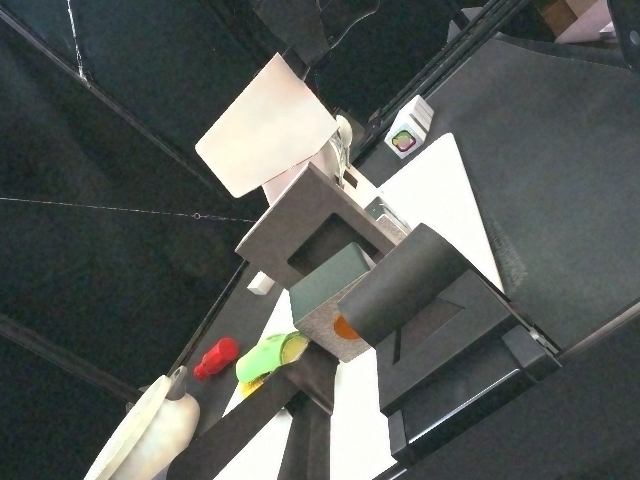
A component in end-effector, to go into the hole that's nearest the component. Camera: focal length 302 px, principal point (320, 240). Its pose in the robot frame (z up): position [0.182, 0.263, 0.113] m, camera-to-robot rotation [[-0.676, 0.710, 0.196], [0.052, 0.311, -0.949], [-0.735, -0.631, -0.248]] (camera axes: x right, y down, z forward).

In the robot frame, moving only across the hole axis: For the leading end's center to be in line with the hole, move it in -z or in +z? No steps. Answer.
+z
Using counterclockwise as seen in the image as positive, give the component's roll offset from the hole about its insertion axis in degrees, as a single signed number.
-9
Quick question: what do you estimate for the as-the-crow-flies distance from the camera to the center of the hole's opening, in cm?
16.1 cm
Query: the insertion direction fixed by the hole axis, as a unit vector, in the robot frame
[-0.11, -0.99, 0.00]
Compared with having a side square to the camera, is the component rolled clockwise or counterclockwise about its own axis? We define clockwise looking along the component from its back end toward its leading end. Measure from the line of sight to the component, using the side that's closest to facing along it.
Counterclockwise
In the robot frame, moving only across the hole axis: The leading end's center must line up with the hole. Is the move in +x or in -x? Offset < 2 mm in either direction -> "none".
none
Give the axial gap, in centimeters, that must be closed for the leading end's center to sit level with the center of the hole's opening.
2.59 cm
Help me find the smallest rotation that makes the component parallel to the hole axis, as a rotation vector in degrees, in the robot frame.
[15, -2, -1]
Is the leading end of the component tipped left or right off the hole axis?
Left
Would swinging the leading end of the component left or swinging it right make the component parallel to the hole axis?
Right
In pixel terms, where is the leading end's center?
(343, 286)
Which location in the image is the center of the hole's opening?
(335, 259)
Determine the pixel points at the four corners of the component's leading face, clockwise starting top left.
(286, 288), (353, 238), (395, 285), (334, 327)
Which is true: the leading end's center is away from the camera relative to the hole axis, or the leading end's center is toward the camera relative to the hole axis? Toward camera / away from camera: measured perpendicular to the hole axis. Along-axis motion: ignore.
Away
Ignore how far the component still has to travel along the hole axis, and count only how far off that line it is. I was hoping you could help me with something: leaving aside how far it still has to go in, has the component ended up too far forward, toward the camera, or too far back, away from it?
back
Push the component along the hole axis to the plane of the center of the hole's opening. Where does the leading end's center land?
(340, 261)
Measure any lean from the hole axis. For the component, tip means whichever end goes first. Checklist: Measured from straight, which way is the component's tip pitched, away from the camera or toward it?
The tip is pitched 11° toward the camera.
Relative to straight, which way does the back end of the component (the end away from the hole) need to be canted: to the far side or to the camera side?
Camera side
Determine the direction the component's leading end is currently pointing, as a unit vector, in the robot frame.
[-0.08, -0.96, 0.26]
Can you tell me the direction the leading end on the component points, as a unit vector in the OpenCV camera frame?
[-0.19, -0.52, 0.83]
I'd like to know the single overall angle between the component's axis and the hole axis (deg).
15 degrees
